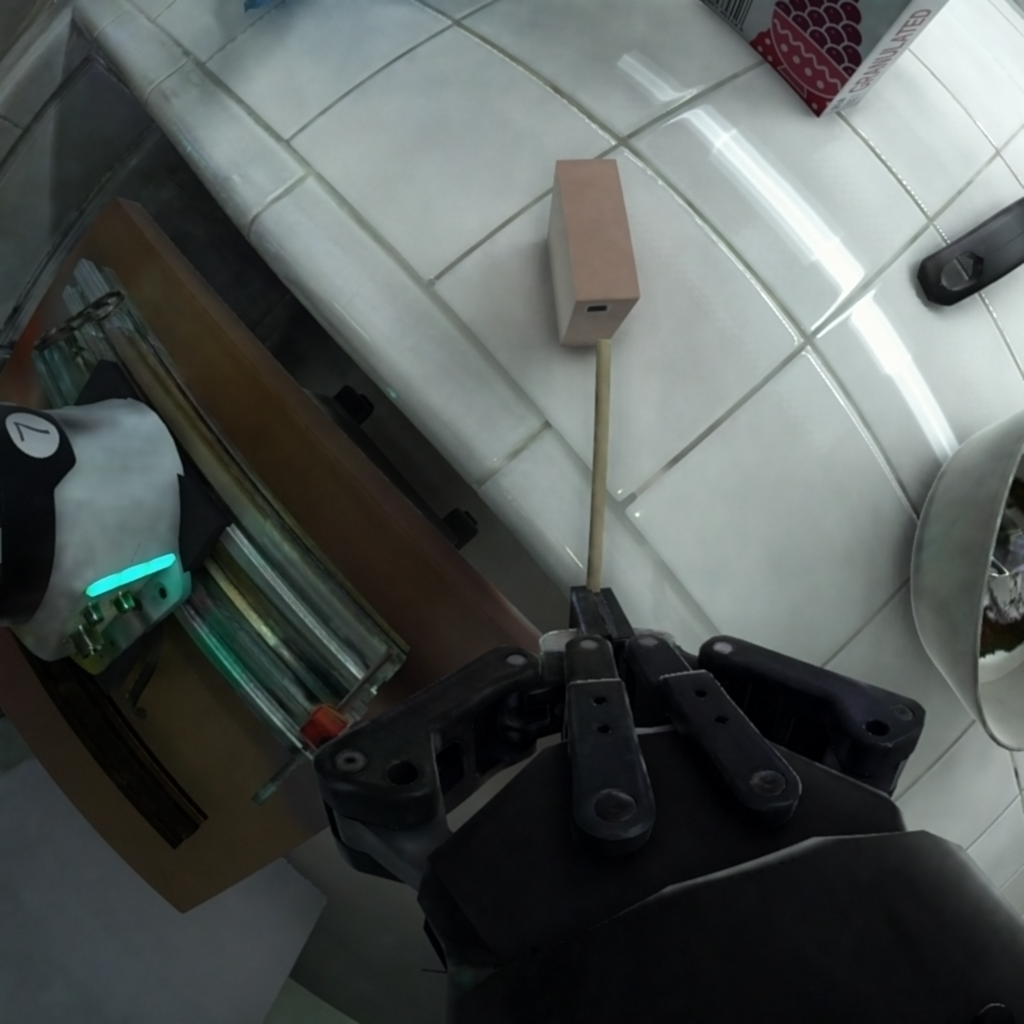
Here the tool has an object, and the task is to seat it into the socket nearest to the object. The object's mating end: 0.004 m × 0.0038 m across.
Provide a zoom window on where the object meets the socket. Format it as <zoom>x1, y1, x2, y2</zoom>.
<zoom>490, 260, 690, 460</zoom>
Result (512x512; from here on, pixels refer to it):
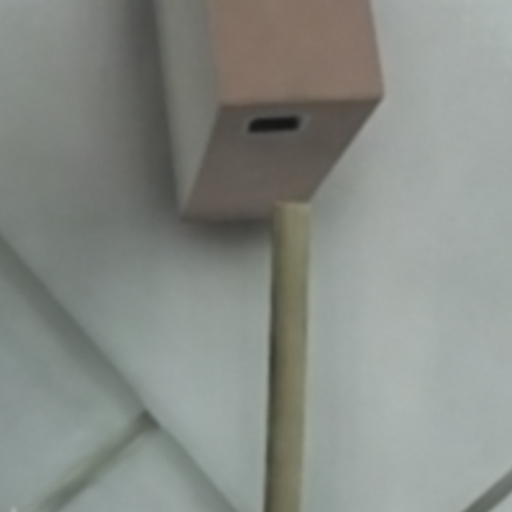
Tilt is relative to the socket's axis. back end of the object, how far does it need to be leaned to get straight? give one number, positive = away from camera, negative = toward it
-15°
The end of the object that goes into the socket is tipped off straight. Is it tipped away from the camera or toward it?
toward
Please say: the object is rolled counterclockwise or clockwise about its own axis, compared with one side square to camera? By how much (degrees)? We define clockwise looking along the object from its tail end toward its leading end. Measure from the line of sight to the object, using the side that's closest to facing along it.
Hard to tell from this view: probably between 10° clockwise and 23° counterclockwise. I'd look again from closer, or from another side.
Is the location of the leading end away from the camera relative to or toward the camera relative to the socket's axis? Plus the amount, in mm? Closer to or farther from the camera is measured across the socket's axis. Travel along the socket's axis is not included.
0.3 mm away
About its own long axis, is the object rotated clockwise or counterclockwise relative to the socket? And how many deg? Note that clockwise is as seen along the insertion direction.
Hard to tell from this view: probably between 4° clockwise and 29° counterclockwise. I'd look again from closer, or from another side.
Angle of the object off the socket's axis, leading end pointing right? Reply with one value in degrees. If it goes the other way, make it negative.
+8
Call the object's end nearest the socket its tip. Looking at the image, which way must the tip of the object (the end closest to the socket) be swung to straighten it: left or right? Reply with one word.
left
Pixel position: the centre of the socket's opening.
(275, 124)
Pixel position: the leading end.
(291, 204)
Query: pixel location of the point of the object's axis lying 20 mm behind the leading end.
(286, 384)
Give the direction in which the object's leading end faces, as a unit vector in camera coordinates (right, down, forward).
[-0.01, -0.94, -0.35]
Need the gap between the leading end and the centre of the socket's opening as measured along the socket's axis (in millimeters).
9.2
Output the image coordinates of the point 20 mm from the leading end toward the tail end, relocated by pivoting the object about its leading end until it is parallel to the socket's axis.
(311, 385)
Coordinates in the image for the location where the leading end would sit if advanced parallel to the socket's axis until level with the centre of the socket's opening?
(281, 124)
